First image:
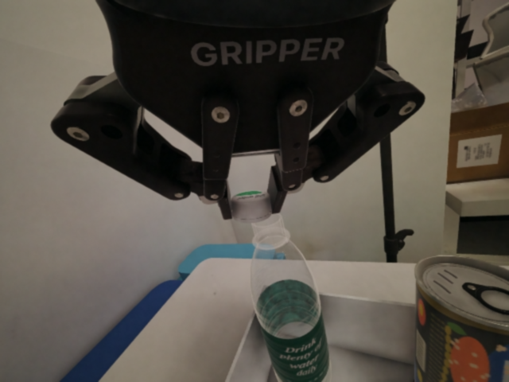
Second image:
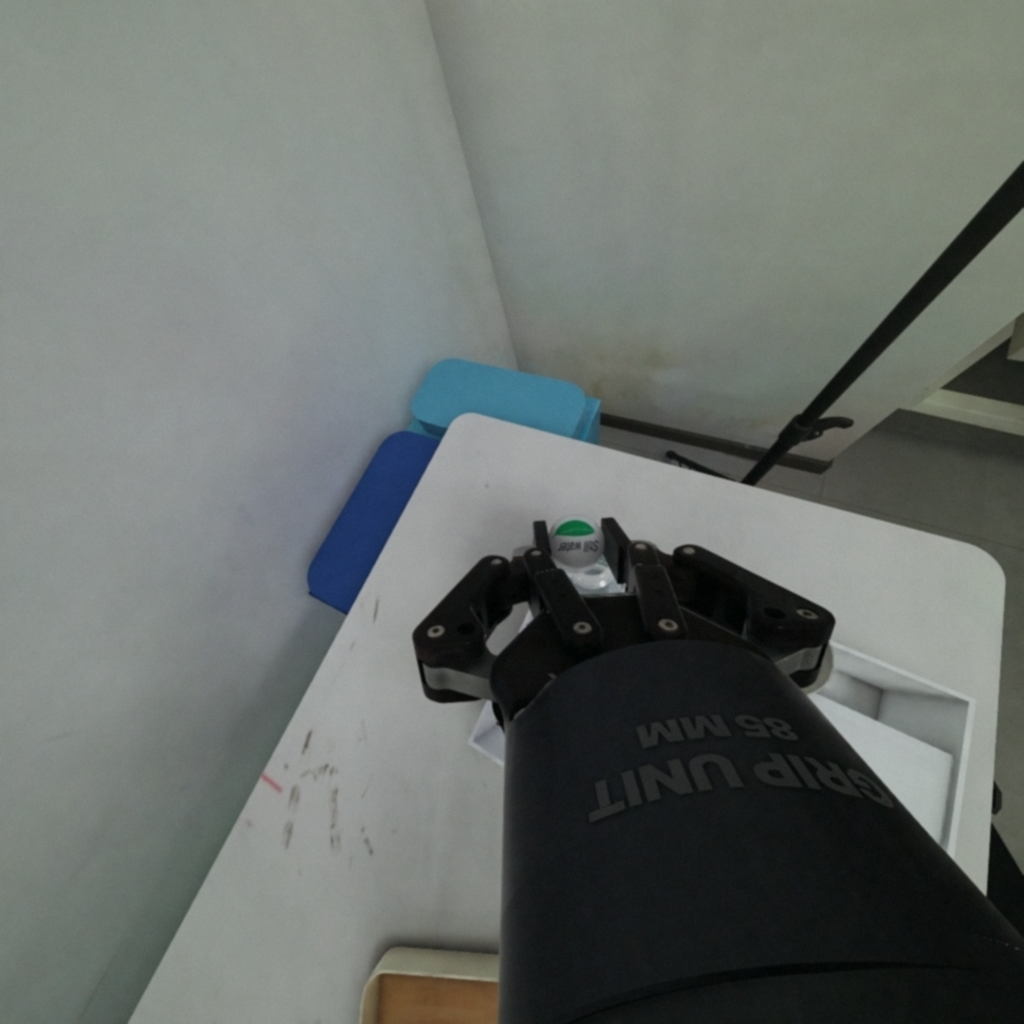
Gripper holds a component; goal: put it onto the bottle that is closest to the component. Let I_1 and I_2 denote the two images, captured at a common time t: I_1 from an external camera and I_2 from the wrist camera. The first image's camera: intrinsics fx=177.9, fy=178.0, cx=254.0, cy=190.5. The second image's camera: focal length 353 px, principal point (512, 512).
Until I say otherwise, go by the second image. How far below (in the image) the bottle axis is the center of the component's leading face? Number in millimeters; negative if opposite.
-5.8
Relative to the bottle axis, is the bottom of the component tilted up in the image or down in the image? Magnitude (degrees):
1° up
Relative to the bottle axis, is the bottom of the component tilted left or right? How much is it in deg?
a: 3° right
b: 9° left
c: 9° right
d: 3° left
b
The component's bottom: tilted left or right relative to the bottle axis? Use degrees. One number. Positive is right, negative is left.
-9
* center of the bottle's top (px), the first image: (266, 219)
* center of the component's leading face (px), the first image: (252, 214)
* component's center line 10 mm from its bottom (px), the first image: (251, 202)
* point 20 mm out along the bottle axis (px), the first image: (260, 196)
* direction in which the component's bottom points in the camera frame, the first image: [0.09, 0.95, 0.29]
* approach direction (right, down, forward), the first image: [0.24, 0.93, 0.27]
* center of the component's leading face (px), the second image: (573, 546)
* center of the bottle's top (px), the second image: (591, 557)
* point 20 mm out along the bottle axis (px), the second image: (592, 548)
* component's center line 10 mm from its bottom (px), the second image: (575, 542)
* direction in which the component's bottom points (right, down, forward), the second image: [0.05, 0.33, 0.94]
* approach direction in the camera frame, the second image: [0.20, 0.35, 0.92]
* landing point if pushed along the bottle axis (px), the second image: (573, 548)
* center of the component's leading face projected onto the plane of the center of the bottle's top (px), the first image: (253, 219)
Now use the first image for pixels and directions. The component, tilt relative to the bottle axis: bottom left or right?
left
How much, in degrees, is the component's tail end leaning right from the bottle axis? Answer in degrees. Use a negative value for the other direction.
9
